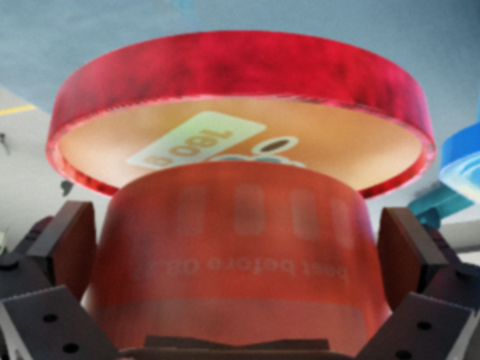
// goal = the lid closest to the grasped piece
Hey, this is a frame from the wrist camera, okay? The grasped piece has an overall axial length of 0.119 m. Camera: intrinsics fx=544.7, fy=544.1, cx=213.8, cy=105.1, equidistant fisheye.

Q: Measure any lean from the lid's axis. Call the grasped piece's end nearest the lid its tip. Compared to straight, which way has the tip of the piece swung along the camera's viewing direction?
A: Away from the camera

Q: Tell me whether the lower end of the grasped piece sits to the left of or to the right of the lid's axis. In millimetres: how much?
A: Left, 0.7 mm

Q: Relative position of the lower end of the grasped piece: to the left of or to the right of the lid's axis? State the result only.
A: Left

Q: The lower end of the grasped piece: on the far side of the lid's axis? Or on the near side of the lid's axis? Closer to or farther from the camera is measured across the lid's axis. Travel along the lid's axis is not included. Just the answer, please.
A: Far side

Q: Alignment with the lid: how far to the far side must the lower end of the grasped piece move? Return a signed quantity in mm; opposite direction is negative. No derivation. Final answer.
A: -15.6
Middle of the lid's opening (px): [240, 175]
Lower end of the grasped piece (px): [237, 220]
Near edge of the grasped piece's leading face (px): [238, 157]
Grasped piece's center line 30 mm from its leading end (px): [236, 311]
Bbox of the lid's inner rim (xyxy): [54, 99, 423, 214]
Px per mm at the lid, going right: 3.3
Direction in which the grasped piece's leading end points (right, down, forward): [0.03, -0.82, 0.57]
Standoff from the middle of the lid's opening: 10.6 mm
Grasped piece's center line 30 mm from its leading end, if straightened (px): [236, 313]
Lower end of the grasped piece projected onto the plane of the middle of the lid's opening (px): [238, 188]
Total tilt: 11 deg
